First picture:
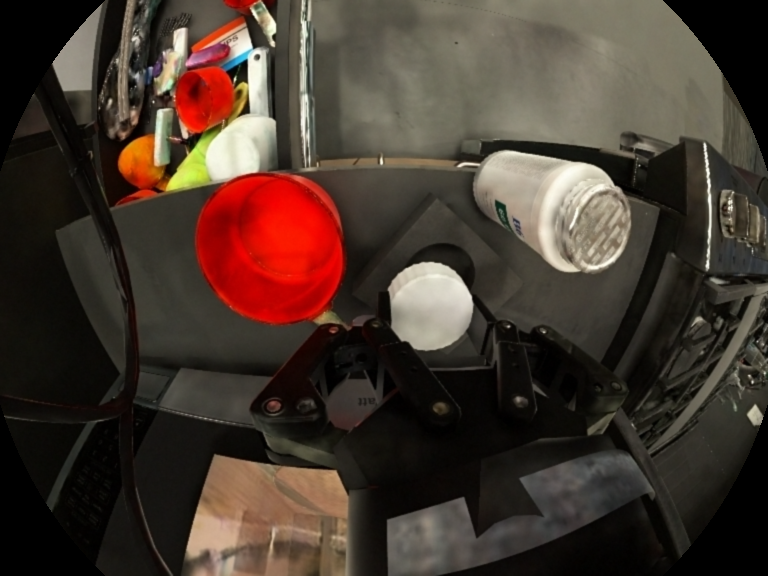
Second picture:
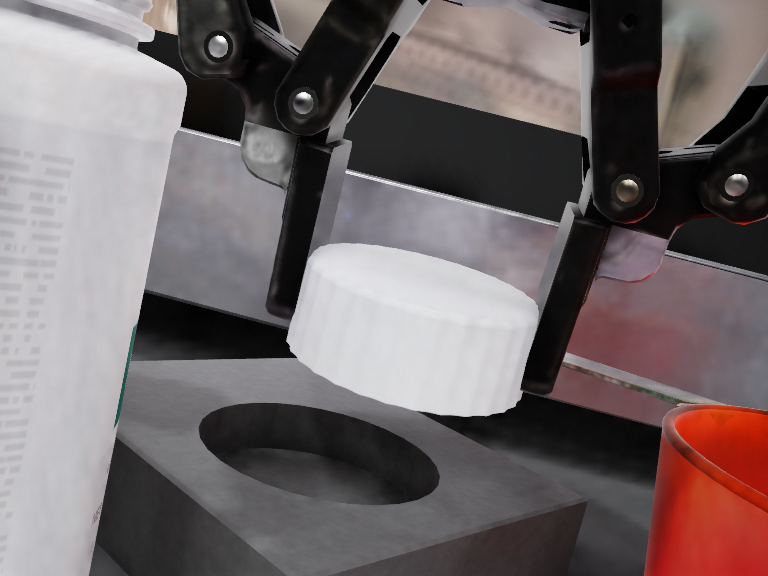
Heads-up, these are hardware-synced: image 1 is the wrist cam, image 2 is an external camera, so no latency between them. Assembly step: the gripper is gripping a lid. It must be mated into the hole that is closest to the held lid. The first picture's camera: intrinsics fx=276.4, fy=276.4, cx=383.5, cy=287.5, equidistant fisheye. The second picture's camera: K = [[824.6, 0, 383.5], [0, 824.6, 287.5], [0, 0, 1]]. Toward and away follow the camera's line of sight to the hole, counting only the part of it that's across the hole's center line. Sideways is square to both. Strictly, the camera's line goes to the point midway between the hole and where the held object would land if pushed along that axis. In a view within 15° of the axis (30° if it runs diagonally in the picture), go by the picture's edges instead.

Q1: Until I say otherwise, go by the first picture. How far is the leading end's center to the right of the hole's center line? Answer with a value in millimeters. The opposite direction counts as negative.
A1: -13

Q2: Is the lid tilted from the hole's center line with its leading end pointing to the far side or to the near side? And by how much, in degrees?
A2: 5° to the far side

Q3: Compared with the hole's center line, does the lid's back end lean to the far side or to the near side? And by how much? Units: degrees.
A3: 5° to the near side
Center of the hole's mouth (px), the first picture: [439, 278]
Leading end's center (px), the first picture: [426, 300]
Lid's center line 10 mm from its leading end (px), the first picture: [429, 308]
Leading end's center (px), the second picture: [404, 362]
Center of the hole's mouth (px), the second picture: [321, 447]
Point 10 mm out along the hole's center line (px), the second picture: [331, 404]
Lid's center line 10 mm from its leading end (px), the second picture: [415, 319]
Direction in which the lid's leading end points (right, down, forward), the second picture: [-0.24, 0.94, 0.24]
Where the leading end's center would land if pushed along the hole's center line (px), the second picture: [380, 456]
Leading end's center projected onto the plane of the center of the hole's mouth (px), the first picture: [420, 283]

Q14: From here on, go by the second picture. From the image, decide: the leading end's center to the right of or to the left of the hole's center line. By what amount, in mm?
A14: 13 mm right
